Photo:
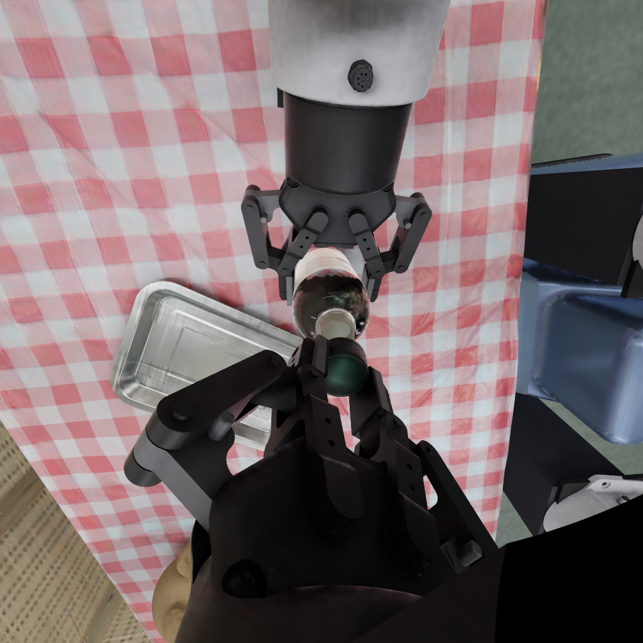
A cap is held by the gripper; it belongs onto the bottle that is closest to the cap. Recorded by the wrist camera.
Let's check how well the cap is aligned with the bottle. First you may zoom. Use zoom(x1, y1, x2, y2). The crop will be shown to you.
zoom(280, 290, 390, 400)
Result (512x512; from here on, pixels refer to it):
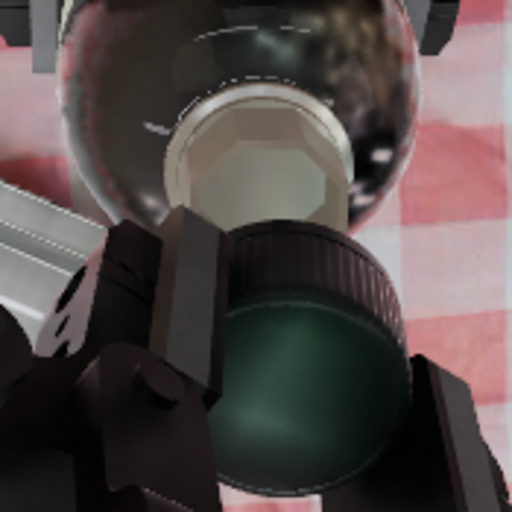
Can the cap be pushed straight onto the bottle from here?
No. Tilt the cap's back end 5° right, pivoting on its leading end. Shift the cap 1.4 mm right and 1.4 mm towards the camera. Then guide it straight on.
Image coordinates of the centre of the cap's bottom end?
(282, 323)
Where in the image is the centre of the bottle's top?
(269, 215)
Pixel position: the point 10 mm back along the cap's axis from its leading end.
(284, 366)
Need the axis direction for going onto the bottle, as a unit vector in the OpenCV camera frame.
[-0.05, -0.38, 0.92]
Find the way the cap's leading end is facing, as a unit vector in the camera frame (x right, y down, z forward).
[0.04, -0.41, 0.91]
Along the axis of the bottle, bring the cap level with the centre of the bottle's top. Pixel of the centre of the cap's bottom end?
(261, 225)
